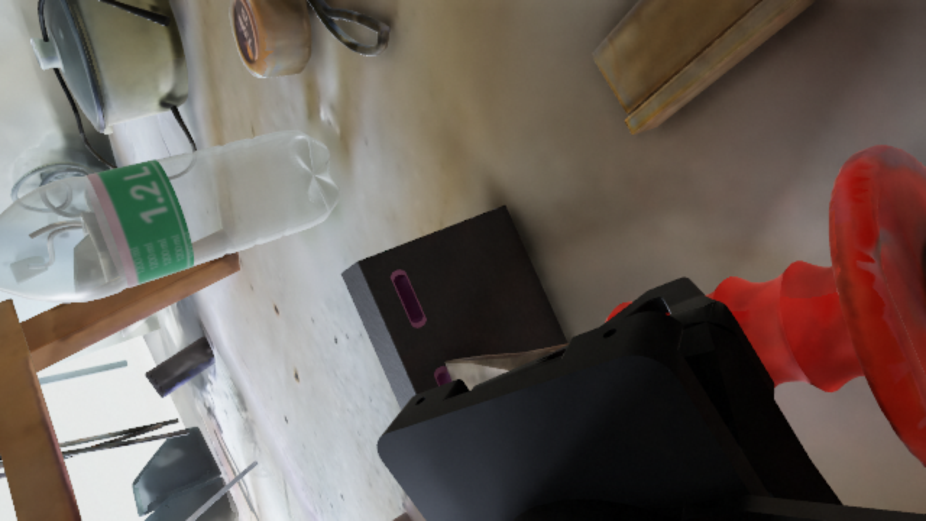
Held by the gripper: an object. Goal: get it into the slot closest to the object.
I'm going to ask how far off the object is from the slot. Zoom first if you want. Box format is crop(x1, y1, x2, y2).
crop(390, 300, 540, 450)
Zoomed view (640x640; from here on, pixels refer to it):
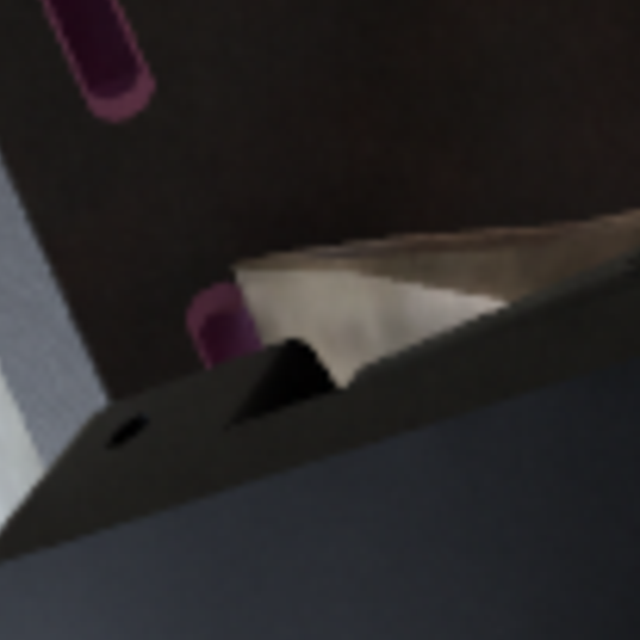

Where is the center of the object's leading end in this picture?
x=273, y=361

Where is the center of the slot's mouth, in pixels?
x=262, y=409

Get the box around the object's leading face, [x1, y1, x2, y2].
[229, 264, 317, 459]

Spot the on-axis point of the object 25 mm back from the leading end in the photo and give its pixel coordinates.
x=409, y=340

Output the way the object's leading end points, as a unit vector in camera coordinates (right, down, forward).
[-0.58, 0.25, 0.78]

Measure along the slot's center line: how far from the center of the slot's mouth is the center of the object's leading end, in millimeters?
4.9 mm

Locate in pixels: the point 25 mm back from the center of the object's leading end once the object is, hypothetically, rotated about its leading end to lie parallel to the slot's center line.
x=385, y=346

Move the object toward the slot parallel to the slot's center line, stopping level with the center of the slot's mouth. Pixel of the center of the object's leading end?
x=253, y=364

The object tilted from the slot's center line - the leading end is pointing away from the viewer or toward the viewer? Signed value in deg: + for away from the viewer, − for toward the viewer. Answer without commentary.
-7

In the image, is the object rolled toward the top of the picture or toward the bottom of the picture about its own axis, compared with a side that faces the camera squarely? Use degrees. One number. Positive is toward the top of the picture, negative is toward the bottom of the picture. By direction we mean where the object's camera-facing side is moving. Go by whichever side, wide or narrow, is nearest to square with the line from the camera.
-17

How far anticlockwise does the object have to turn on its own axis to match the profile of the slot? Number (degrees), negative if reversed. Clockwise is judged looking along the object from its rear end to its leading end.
1
